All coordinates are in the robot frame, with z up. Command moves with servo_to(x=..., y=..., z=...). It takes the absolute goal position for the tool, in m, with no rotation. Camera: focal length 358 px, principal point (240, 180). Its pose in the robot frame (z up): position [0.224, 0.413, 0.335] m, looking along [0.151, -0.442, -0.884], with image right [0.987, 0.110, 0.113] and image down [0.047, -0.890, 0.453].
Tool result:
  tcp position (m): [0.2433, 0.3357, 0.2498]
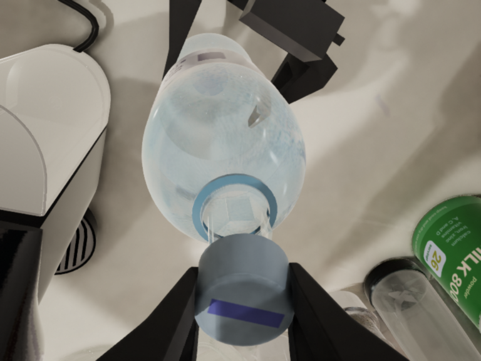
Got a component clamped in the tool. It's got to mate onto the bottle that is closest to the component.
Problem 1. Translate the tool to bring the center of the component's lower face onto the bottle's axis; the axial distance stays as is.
servo_to(x=0.2434, y=0.3378, z=0.2498)
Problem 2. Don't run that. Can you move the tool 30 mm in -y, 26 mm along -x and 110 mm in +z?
servo_to(x=0.2173, y=0.3057, z=0.3598)
